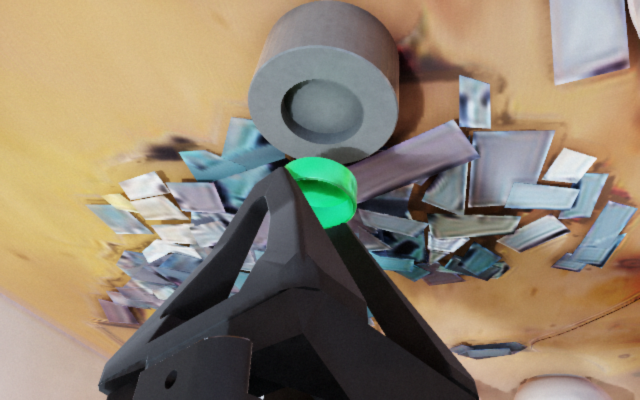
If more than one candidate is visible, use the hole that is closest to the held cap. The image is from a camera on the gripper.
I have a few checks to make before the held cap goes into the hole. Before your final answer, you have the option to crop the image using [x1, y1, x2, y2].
[190, 40, 400, 250]
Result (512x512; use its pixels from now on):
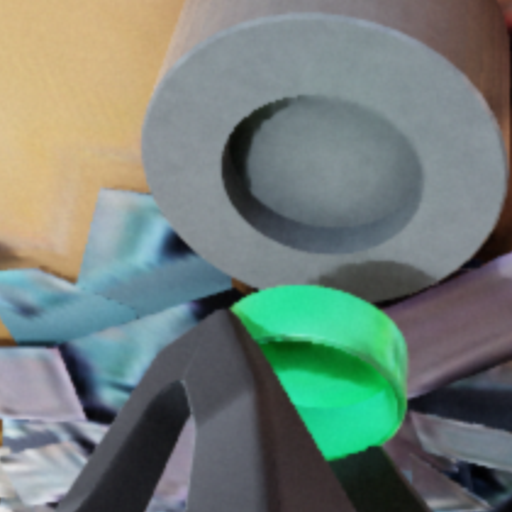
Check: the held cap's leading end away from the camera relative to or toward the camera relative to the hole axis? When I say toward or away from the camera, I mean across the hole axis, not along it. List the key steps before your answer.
Leading end at (312, 347), hole at (321, 181)
Gap along the axis ≈ 20.0 mm
Pushed straight in, it lands at (327, 255)
Its miss has a component of 72.1 px away from the camera
Scale that way ≈ 4.64 px/mm
Offset = 72.1 / 4.64 = 15.5 mm
Final answer: Away
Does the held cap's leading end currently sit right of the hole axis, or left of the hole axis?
Right
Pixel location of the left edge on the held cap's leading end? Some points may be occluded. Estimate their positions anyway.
(217, 330)
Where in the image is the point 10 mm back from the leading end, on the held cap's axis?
(304, 398)
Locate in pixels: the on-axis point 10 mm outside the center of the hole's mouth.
(313, 225)
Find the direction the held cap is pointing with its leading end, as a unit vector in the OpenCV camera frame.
[0.12, -0.78, 0.61]
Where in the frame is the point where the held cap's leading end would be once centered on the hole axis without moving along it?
(304, 274)
